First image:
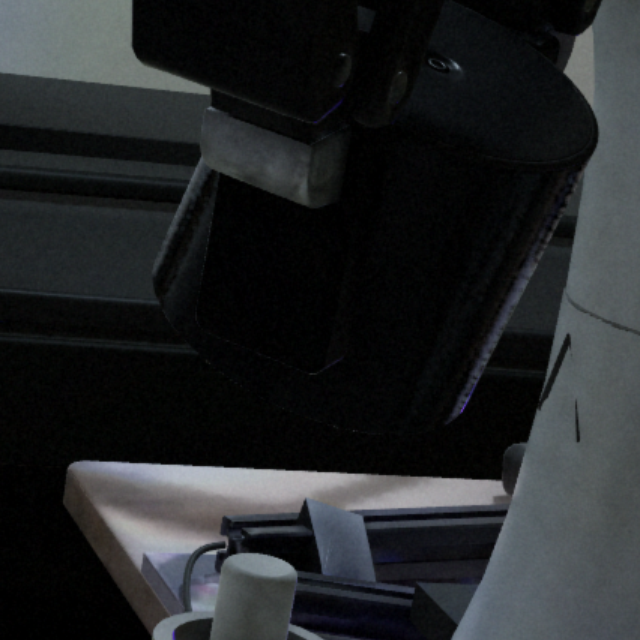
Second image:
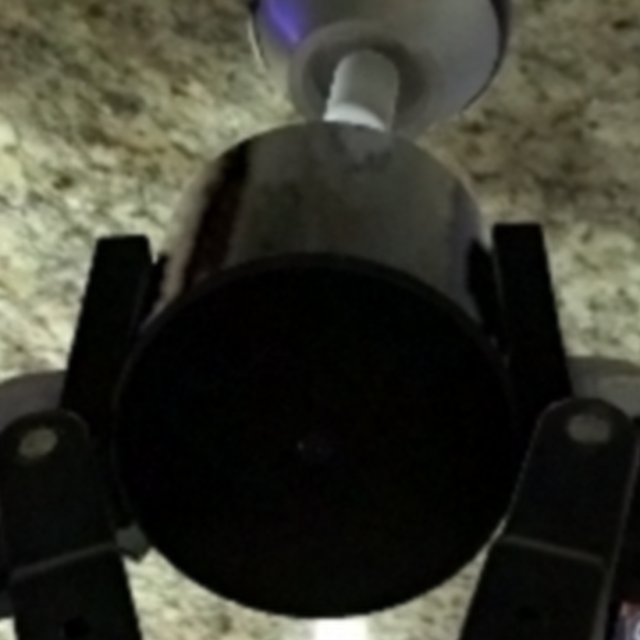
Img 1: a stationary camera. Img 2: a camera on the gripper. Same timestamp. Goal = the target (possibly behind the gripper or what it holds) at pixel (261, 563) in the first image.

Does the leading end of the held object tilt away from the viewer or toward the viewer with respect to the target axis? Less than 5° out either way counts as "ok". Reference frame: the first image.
away
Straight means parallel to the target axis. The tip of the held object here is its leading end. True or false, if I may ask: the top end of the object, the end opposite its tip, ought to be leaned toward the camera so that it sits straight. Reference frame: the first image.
False
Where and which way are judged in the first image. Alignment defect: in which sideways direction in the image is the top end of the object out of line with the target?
Right
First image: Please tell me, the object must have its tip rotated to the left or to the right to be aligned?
To the right.
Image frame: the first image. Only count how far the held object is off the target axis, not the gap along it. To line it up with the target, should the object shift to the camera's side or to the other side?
the other side
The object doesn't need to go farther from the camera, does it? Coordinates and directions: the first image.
Yes, it does.
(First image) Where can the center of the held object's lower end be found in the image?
[312, 328]
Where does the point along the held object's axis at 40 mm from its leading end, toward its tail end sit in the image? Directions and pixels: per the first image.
[417, 108]
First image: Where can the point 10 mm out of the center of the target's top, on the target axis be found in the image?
[271, 504]
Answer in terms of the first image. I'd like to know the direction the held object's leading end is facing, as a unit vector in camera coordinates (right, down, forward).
[-0.36, 0.77, 0.53]
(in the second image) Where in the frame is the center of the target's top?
[355, 133]
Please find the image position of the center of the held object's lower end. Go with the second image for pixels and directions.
[327, 279]
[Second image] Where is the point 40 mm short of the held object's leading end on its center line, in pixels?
[316, 416]
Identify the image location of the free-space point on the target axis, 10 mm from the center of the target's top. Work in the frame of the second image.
[347, 168]
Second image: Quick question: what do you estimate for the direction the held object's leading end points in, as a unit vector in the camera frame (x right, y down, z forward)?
[0.04, -0.32, 0.95]
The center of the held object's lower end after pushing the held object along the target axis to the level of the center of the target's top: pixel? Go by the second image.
[360, 122]
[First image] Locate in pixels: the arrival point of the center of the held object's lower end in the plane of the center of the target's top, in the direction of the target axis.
[271, 569]
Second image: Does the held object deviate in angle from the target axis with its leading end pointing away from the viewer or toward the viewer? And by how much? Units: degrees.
away, 20°
